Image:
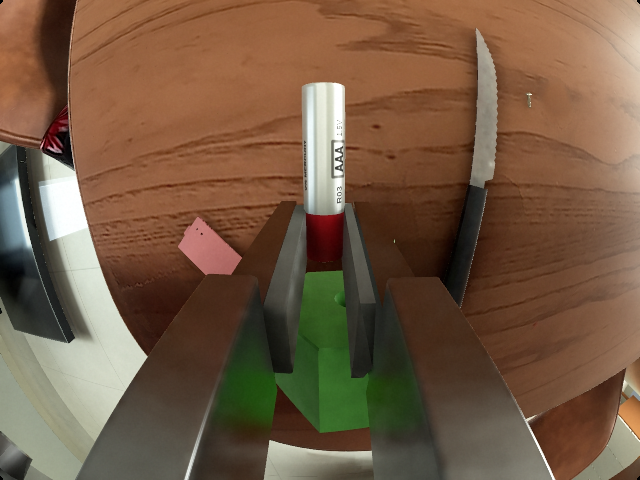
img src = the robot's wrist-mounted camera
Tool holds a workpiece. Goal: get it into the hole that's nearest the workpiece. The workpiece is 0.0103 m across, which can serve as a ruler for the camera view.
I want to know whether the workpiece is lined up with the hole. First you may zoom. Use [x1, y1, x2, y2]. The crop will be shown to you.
[190, 90, 460, 360]
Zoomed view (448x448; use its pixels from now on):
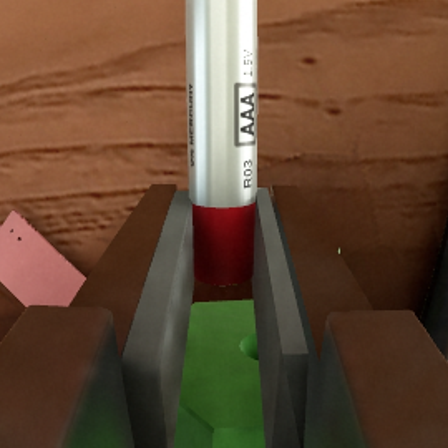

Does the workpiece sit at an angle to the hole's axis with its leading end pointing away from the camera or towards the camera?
Away

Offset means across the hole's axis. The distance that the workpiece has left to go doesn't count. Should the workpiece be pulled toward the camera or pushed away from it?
pushed
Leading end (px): [222, 279]
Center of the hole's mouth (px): [274, 345]
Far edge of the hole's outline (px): [273, 330]
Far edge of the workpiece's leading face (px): [224, 267]
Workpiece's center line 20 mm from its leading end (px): [222, 156]
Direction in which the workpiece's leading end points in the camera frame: [0.01, 0.94, 0.35]
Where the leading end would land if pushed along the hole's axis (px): [223, 364]
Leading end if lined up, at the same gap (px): [277, 266]
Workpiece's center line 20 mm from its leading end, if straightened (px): [222, 154]
